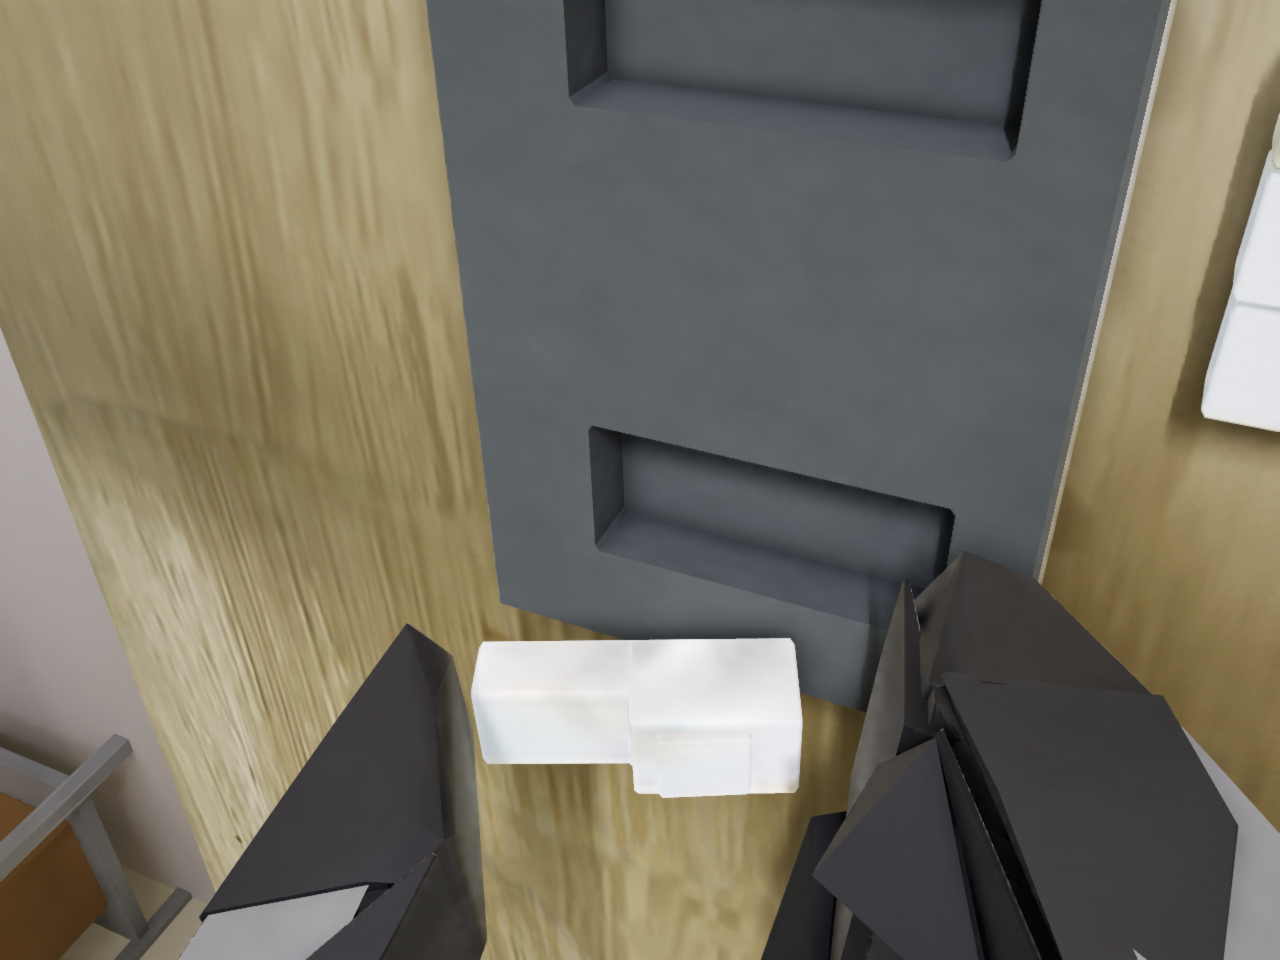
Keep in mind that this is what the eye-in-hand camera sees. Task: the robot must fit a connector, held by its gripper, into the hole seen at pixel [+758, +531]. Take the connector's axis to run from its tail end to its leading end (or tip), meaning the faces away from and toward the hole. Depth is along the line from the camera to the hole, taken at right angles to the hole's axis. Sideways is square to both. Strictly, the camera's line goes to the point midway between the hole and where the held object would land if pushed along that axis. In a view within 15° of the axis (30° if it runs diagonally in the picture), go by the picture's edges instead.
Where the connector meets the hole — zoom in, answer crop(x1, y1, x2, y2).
crop(400, 190, 1130, 920)
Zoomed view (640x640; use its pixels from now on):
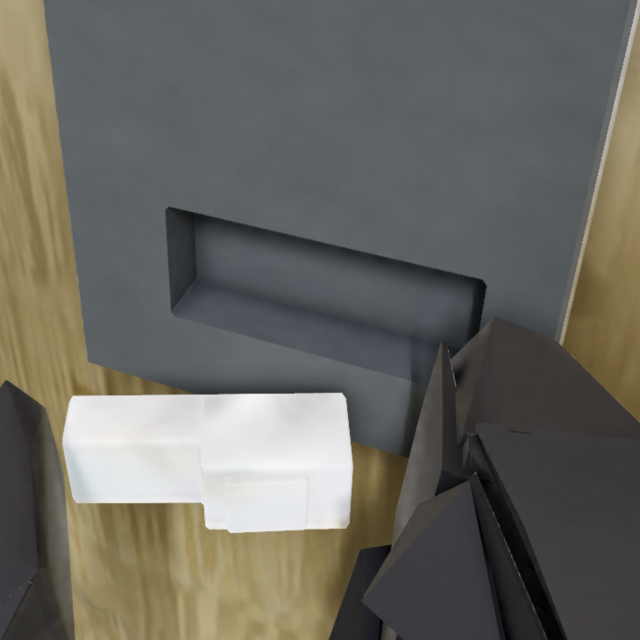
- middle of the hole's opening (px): (314, 299)

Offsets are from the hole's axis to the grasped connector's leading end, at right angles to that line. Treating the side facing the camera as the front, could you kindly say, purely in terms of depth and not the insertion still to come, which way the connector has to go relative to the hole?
Toward the front

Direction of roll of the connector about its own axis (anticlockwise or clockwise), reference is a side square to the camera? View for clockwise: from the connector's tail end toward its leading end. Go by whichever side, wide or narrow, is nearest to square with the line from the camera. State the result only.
anticlockwise

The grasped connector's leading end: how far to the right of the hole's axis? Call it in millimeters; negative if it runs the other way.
-2.4

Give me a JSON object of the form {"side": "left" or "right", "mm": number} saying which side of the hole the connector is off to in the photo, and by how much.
{"side": "left", "mm": 2.4}
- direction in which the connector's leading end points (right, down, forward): [0.03, -0.62, 0.79]

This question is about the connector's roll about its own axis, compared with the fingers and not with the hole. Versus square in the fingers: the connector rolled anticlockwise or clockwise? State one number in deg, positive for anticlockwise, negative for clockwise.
1
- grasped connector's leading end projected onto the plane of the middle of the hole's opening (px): (240, 373)

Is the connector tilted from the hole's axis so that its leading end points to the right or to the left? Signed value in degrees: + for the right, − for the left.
-22

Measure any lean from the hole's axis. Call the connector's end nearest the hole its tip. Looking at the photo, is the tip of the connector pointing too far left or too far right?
It's pointing too far left.
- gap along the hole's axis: 7.8 mm

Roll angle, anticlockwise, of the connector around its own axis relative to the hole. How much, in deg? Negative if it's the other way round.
1

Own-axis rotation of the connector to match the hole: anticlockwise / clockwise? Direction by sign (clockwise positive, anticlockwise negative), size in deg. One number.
1
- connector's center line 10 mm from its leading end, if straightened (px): (162, 498)
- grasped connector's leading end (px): (208, 424)
